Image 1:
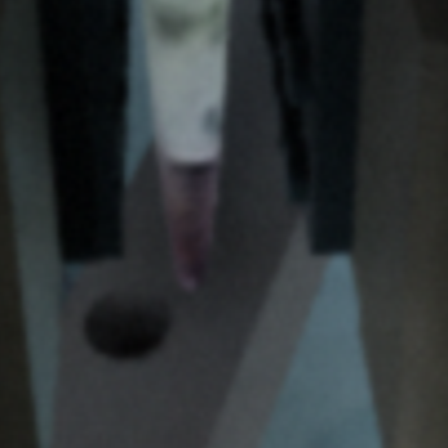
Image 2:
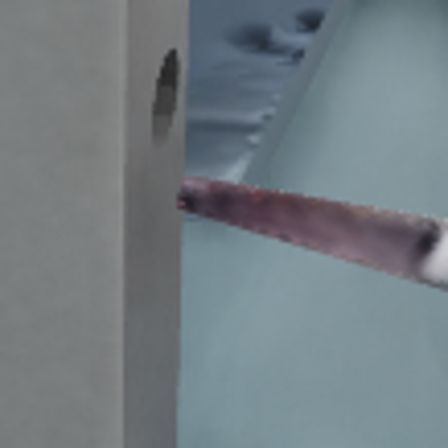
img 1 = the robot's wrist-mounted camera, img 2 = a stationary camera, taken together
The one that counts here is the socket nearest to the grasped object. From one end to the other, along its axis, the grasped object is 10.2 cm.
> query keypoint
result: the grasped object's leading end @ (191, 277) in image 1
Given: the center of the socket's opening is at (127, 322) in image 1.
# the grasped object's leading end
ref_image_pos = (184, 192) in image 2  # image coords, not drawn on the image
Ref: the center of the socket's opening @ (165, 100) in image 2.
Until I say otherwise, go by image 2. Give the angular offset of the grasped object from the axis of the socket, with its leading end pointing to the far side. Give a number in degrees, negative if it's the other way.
+4.5
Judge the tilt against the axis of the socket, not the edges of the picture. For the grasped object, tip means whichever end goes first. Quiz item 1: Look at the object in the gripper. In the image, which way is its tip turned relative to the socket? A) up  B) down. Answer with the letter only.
A
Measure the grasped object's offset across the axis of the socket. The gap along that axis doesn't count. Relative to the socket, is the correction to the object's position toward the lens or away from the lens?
Away from the lens
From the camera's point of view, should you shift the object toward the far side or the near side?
The far side
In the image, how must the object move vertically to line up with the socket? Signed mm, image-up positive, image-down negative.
+8.9 mm
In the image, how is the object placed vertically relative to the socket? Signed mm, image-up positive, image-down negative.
-8.9 mm
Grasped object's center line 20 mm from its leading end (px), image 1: (189, 177)
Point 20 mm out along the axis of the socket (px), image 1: (100, 225)
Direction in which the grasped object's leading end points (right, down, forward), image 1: [0.02, 0.78, 0.63]
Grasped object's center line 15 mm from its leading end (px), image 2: (329, 227)
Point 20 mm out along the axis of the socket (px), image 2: (363, 131)
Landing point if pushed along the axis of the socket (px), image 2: (148, 187)
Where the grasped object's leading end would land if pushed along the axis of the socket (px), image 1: (194, 294)
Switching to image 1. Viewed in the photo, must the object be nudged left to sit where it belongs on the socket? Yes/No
Yes
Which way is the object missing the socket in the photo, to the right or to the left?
It's missing it to the right.
